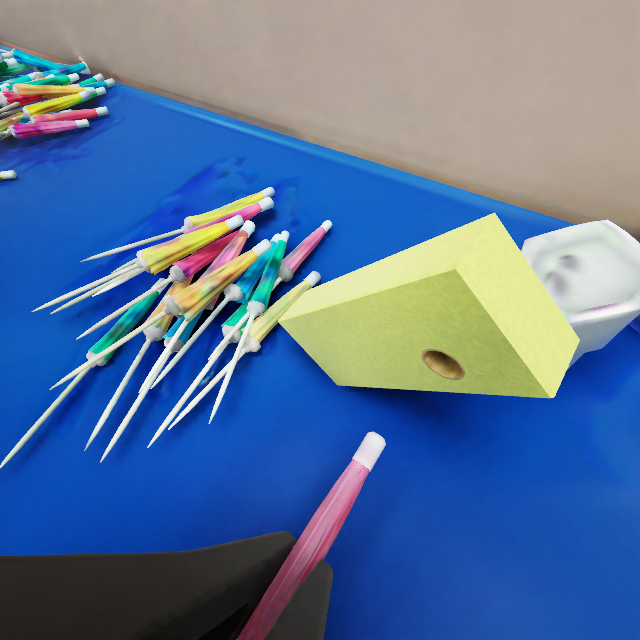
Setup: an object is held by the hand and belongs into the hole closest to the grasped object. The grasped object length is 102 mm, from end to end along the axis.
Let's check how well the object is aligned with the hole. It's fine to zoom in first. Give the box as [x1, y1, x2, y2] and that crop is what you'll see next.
[250, 320, 490, 560]
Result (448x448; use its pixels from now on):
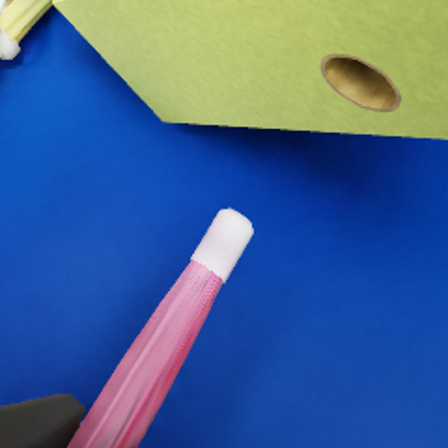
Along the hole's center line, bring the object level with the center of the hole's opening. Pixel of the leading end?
x=329, y=80
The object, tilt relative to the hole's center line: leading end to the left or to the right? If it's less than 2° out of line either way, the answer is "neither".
Left
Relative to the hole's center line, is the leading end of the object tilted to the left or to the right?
Left
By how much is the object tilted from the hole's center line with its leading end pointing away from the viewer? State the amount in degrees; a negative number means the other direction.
-6
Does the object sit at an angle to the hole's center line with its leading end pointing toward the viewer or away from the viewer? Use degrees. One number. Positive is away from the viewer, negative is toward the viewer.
-6
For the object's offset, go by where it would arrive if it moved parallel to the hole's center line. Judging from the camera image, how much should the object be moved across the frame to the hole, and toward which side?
3.6 mm toward the right
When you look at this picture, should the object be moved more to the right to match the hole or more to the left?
right
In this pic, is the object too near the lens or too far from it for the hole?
Too far
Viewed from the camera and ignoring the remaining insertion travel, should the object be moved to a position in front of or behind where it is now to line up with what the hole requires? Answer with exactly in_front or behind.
in_front
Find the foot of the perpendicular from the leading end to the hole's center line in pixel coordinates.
x=269, y=224
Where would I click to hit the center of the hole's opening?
x=359, y=83
